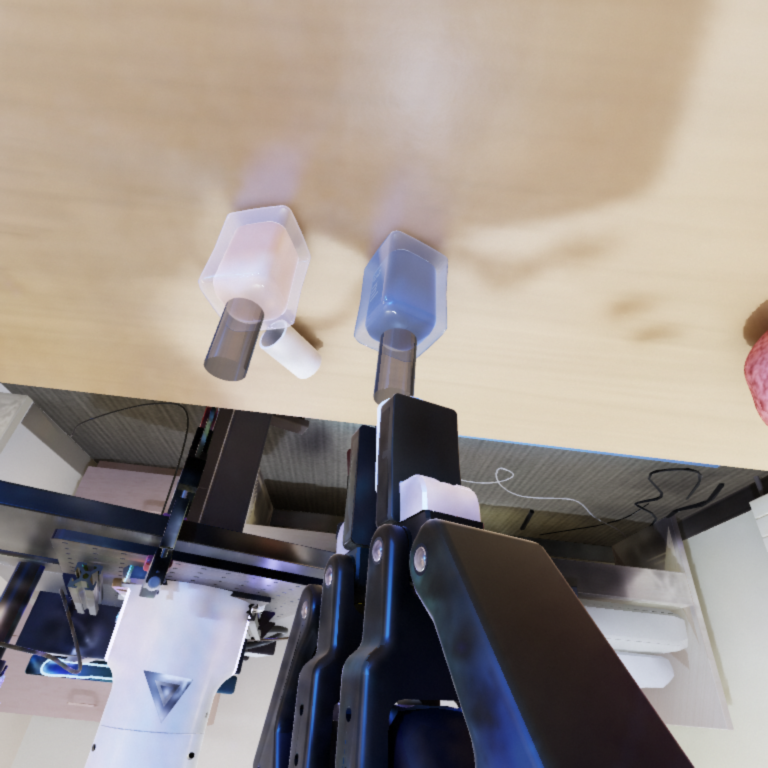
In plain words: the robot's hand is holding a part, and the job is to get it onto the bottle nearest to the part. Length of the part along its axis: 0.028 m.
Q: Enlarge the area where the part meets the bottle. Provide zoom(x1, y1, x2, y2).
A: zoom(350, 340, 460, 450)
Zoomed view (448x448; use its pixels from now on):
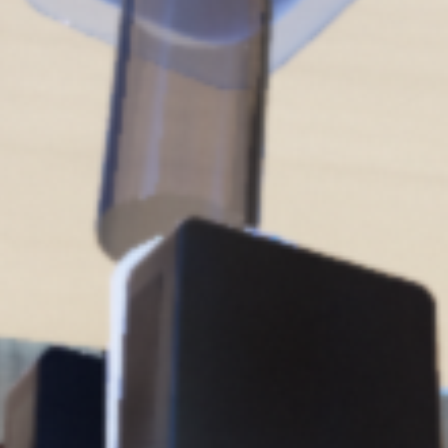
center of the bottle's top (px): [176, 240]
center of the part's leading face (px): [220, 285]
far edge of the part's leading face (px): [214, 339]
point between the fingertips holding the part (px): [203, 340]
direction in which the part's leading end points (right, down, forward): [0.03, -0.82, 0.57]
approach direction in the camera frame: [0.09, -0.82, 0.56]
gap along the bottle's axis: 3.8 mm
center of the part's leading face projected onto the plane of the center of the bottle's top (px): [222, 244]

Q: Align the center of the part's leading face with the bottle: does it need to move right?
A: no

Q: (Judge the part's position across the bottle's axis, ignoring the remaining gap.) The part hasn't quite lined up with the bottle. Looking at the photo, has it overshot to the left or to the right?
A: It has overshot to the right.

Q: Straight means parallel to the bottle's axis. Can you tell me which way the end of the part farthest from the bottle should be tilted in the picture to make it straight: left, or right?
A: Left

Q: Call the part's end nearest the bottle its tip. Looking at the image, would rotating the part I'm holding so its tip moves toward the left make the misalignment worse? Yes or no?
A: Yes
